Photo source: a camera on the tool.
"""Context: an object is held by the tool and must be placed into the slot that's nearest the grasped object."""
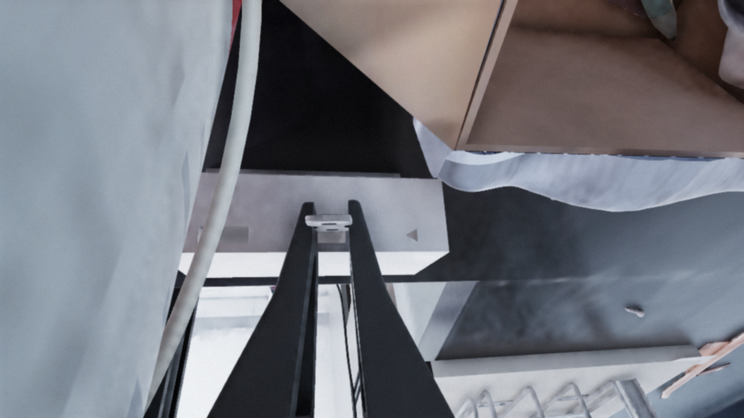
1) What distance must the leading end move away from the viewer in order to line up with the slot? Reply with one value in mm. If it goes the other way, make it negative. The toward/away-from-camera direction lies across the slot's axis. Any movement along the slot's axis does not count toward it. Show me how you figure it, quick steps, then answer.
Leading end at (333, 228), slot at (322, 234)
Gap along the axis ≈ 4.7 mm
Pushed straight in, it lands at (331, 232)
Its miss has a component of 4.8 px away from the viewer
Scale that way ≈ 2.8 px/mm
Offset = 4.8 / 2.8 = 1.7 mm
=> -1.7
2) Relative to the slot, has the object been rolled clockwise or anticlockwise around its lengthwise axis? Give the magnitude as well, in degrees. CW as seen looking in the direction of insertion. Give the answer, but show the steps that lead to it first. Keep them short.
Across its leading end, its midline runs from (317, 229) to (348, 228)
Matched to the slot, that would run from (317, 228) to (348, 228)
So it's rolled about 1° anticlockwise
=> Anticlockwise, 1°
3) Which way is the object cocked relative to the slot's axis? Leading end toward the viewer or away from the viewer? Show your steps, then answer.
Leading end at (333, 228)
30 mm back along its center line: (329, 220)
If it were straight, that would be at (343, 197)
The difference has a component of 25.1 px toward the viewer
At about 3.55 px/mm, that's 25.1 / 3.55 = 7.1 mm
Its tail end leans asin(7.1 / 30) = 14° that way, so its leading end points away from the viewer
=> Away
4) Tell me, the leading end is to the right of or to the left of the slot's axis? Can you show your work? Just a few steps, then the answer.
Leading end at (333, 228), slot at (322, 234)
Gap along the axis ≈ 4.7 mm
Pushed straight in, it lands at (331, 232)
Its miss has a component of 8.5 px to the right
Scale that way ≈ 2.92 px/mm
Offset = 8.5 / 2.92 = 2.9 mm
=> Right
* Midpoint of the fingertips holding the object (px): (331, 208)
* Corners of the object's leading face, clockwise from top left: (317, 226), (348, 225), (348, 230), (317, 231)
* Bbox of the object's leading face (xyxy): [317, 225, 348, 231]
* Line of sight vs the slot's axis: 16°
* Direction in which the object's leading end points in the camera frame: [-0.06, 0.11, 0.99]
